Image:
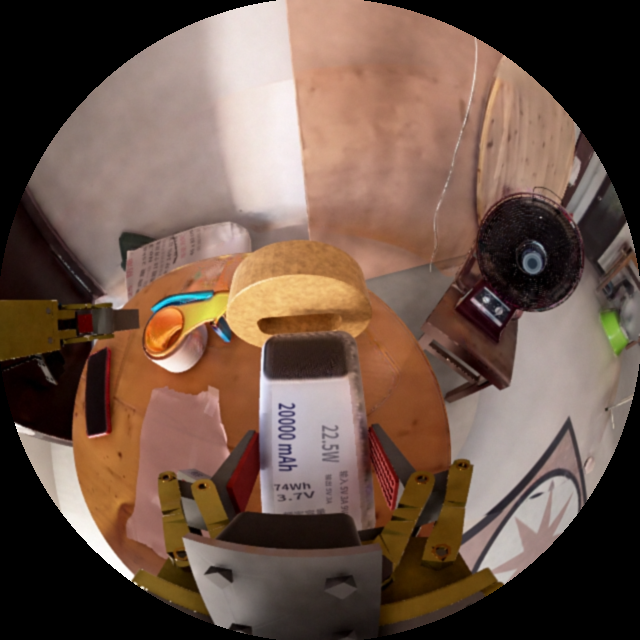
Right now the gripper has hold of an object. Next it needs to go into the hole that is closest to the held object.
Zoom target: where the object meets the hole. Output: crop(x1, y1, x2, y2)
crop(130, 270, 430, 570)
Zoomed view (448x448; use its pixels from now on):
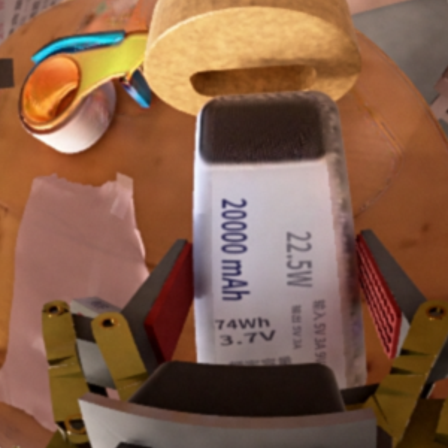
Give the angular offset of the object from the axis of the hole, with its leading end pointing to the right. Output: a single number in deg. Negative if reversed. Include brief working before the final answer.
Leading end at (267, 100)
50 mm back along its center line: (271, 195)
If it were straight, that would be at (273, 195)
The difference has a component of 1.4 px to the left
At about 2.15 px/mm, that's 1.4 / 2.15 = 0.7 mm
Its tail end leans asin(0.7 / 50) = 1° that way, so its leading end points to the right
Final answer: 1
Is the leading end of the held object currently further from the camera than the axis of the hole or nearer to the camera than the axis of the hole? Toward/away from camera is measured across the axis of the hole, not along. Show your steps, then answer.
Leading end at (267, 100), hole at (253, 81)
Gap along the axis ≈ 17.6 mm
Pushed straight in, it lands at (266, 71)
Its miss has a component of 9.5 px nearer to the camera
Scale that way ≈ 0.9 px/mm
Offset = 9.5 / 0.9 = 10.6 mm
Final answer: Nearer
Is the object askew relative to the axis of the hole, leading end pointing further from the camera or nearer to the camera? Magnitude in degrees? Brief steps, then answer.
If it were straight, the object would be seen about 64° from end-on
It's seen about 63° from end-on
Its tail end leans 64 - 63 = 1° nearer to the camera, so its leading end points further from the camera
Final answer: Further, 1°
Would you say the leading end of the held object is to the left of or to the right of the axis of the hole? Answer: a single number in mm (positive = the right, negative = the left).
7.5
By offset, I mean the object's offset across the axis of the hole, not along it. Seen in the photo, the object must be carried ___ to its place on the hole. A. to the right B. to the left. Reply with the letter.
B
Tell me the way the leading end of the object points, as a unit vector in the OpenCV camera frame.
[-0.06, -0.85, 0.52]
